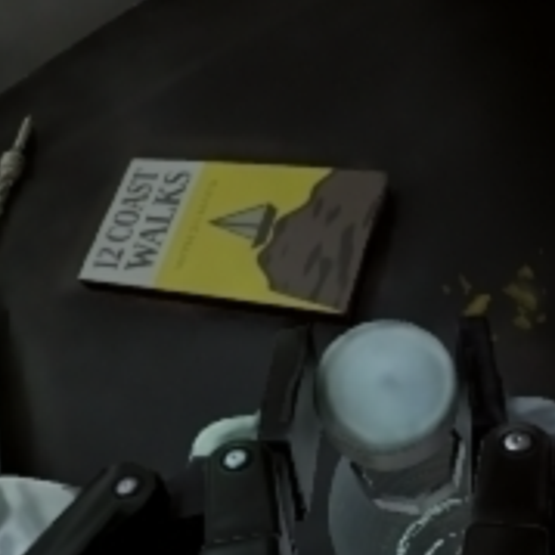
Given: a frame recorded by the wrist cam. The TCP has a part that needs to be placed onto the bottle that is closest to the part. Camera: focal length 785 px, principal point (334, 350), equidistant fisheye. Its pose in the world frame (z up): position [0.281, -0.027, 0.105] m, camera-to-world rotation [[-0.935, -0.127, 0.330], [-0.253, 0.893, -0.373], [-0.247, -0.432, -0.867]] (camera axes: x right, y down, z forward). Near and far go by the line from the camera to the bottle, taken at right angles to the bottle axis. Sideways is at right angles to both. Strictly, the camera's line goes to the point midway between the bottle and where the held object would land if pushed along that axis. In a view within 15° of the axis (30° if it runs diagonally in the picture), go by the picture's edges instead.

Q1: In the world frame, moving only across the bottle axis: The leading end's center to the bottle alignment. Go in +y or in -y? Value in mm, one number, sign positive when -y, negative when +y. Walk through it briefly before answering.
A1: Move right ≈ -1.5 mm, along [-0.78, -0.62, 0.00]
Move away from the camera ≈ -9.9 mm, along [0.62, -0.78, 0.00]
y: -1.5 × -0.62 + -9.9 × -0.78 = 8.7 mm
Answer: -8.7

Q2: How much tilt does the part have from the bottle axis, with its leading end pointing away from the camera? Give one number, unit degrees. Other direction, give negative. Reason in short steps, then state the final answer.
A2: Leading end at (389, 404)
10 mm back along its center line: (384, 386)
If it were straight, that would be at (379, 386)
The difference has a component of 1.8 px towards the camera
At about 4.47 px/mm, that's 1.8 / 4.47 = 0.4 mm
Its rear end leans asin(0.4 / 10) = 2° that way, so its leading end points away from the camera
Answer: +2

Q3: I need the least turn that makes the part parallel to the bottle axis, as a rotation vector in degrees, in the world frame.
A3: [-1, 5, 0]

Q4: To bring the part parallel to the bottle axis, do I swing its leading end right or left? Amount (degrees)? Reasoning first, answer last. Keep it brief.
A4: Leading end at (389, 404)
10 mm back along its center line: (384, 386)
If it were straight, that would be at (379, 386)
The difference has a component of 4.1 px right
At about 4.97 px/mm, that's 4.1 / 4.97 = 0.8 mm
Its rear end leans asin(0.8 / 10) = 5° that way, so its leading end points left
Answer: 5 degrees right

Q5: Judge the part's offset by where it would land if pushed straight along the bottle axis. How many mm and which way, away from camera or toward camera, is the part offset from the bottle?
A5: 9.9 mm away from the camera.

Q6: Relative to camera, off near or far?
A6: Far

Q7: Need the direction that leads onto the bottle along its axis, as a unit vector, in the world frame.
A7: [0.00, 0.00, -1.00]
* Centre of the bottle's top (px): (404, 451)
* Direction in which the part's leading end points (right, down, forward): [0.16, 0.44, 0.89]
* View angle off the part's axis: 23 degrees
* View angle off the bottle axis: 21 degrees
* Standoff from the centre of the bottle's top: 3.1 mm
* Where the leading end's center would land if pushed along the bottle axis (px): (391, 410)
